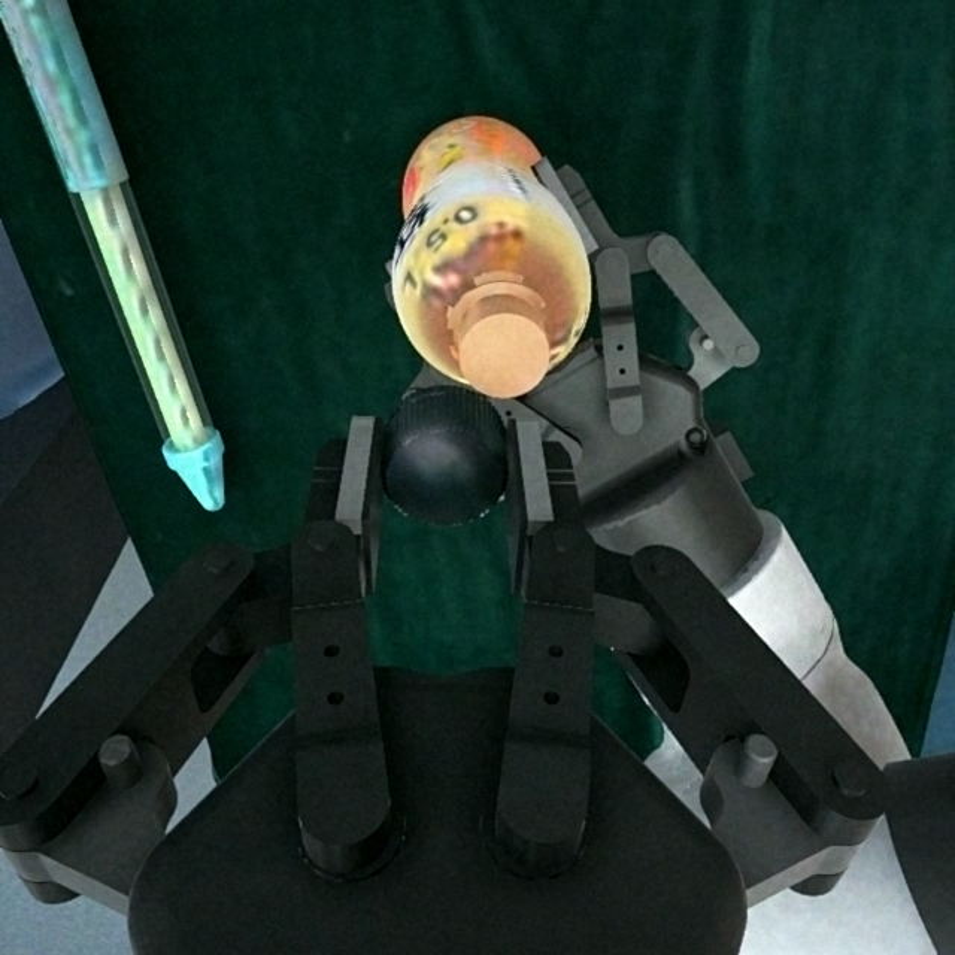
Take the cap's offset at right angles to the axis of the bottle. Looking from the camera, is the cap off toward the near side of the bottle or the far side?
Far side
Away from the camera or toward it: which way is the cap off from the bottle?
away
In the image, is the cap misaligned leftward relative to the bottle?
Yes
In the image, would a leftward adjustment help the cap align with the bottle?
No
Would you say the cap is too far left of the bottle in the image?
Yes
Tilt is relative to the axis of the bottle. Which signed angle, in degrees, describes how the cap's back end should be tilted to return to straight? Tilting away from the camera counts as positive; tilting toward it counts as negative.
-3°
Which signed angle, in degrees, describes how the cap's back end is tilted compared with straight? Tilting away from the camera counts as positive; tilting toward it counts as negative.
+3°
